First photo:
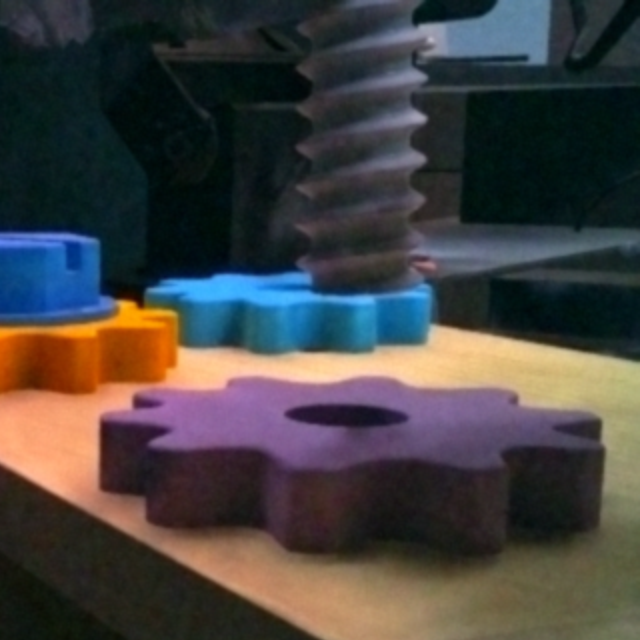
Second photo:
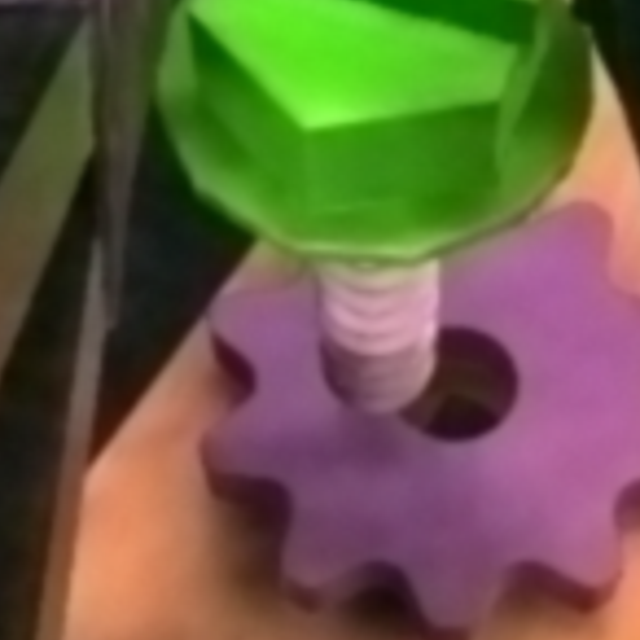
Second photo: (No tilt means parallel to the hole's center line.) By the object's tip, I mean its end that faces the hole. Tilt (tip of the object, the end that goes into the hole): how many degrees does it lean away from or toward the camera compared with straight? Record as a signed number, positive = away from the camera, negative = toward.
-1.9°
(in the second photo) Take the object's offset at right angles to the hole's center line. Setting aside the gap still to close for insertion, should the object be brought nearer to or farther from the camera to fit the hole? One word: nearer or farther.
farther
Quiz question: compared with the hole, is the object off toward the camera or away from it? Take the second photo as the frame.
Toward it
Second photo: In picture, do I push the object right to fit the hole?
Yes
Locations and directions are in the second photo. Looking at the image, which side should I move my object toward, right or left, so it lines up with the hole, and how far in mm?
Right, 8 mm
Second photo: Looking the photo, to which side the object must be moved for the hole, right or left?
Right
